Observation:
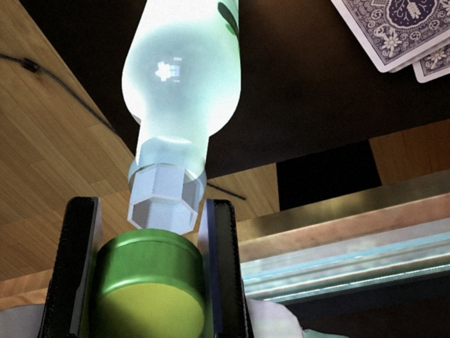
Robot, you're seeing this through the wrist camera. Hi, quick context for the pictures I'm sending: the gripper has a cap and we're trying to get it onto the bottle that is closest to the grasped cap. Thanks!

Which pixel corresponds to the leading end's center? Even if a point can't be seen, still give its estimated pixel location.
(149, 271)
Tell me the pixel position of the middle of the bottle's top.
(162, 217)
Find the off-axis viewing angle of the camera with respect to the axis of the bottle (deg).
53 degrees
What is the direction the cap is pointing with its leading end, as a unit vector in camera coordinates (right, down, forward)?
[-0.11, -0.53, 0.84]
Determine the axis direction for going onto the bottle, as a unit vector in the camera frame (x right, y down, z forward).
[0.02, -0.72, 0.69]
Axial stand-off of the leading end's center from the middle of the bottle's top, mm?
26.8 mm
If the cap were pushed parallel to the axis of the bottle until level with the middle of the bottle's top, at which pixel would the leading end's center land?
(162, 189)
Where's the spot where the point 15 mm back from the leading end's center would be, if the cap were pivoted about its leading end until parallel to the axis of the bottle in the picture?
(140, 330)
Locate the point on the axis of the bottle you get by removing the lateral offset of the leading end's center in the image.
(150, 296)
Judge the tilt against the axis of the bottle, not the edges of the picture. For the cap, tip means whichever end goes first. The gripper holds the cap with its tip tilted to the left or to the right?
The tip is tilted to the left.
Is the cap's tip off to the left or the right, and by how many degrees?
The left, 5°
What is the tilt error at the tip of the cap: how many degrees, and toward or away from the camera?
15° away from the camera
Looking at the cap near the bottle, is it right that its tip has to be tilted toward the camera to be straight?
Yes
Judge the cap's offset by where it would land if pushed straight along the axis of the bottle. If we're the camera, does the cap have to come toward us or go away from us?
away from us
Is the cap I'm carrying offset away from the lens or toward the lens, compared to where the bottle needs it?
It's offset toward the lens.
